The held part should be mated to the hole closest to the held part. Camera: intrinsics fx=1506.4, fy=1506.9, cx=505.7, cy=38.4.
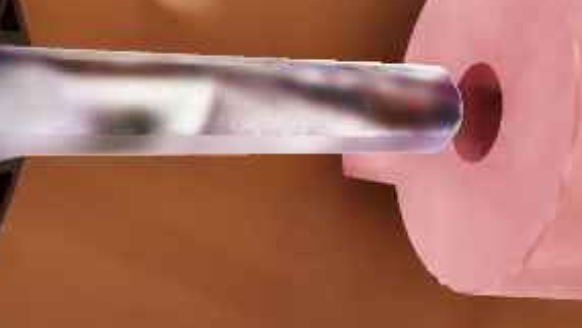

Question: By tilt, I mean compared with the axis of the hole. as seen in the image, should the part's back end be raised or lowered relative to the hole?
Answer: it should be raised.
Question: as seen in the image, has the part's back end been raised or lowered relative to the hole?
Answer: it's been lowered.
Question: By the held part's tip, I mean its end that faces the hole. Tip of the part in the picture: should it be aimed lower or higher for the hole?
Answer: lower
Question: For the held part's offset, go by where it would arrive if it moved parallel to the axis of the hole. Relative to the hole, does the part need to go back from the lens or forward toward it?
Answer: Back from the lens, 4 mm.
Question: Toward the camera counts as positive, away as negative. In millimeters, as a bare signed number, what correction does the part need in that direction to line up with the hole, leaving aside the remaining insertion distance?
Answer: -4
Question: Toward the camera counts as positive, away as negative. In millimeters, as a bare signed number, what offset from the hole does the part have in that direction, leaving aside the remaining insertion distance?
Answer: 4
